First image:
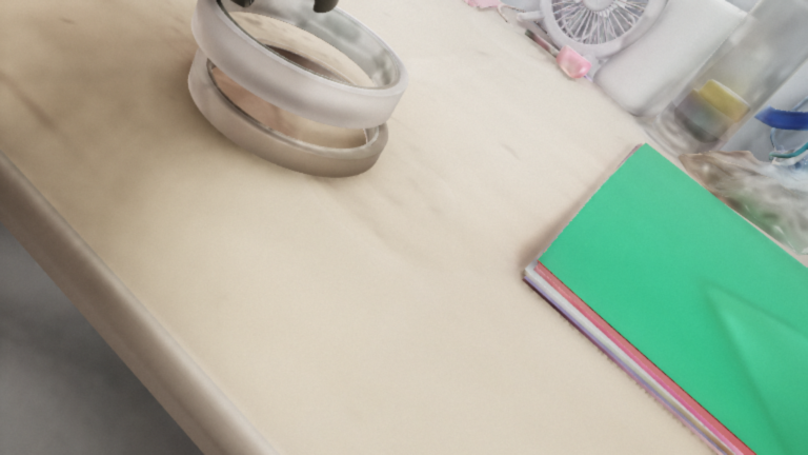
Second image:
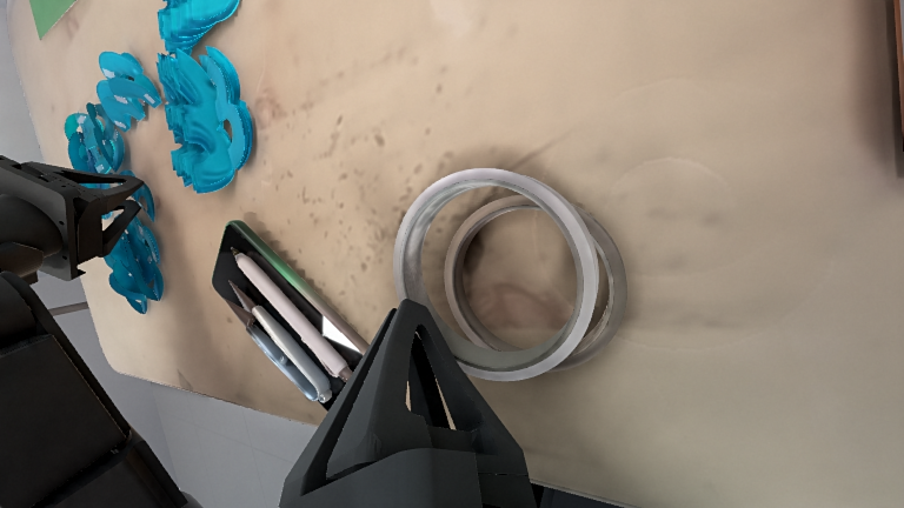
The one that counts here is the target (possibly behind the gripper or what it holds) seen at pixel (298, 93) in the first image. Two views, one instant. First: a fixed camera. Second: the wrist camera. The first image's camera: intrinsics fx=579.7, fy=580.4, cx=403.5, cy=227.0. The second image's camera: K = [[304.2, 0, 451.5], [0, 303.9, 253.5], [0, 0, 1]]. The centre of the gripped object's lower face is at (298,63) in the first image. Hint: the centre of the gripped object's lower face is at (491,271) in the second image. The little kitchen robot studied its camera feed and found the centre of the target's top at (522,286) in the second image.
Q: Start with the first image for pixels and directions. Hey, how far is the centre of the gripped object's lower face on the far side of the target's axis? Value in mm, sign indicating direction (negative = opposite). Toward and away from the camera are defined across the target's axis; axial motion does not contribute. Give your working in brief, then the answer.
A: The first image: leading end at (298,63), target at (298,93)
The second image: leading end at (491,271), target at (522,286)
Let g be the gap along the axis, d the offset away from the first image's camera, and s the offset to the right in the first image
s ≈ -4.8 mm
In the first image it looks 11.7 mm out along the axis: 0.9 g + 0.44 d = 11.7
In the second image it looks -15.3 mm across the axis (down is positive): -1.0 d + 0.09 s = -15.3
Solving: g = 5.7 mm, d = 14.9 mm
=> 14.9
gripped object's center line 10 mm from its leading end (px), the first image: (307,43)
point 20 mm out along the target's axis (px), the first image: (316,52)
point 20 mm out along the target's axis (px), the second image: (509,299)
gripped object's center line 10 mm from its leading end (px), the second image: (483,275)
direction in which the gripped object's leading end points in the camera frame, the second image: [0.48, -0.15, 0.87]
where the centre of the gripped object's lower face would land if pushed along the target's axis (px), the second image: (495,268)
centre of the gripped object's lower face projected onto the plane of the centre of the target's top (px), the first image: (294,74)
